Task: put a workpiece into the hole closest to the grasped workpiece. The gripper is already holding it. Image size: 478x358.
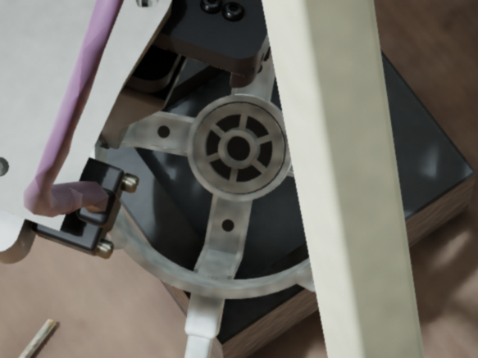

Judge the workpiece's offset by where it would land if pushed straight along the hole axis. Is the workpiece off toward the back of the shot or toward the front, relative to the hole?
Toward the front

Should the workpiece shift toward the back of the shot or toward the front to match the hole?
Toward the back

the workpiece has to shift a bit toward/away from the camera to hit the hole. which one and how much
away, 7.8 mm

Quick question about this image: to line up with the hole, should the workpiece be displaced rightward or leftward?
It should be displaced rightward.

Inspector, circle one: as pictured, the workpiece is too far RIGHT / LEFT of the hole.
Left

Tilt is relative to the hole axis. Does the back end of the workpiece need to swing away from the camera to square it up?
Yes

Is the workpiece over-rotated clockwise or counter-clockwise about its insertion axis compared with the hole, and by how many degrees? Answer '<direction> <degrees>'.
clockwise 2

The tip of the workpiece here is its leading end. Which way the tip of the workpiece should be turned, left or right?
It should be turned to the left.

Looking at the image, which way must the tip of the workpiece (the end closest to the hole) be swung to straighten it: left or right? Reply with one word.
left

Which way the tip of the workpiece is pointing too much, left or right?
It points too much to the right.
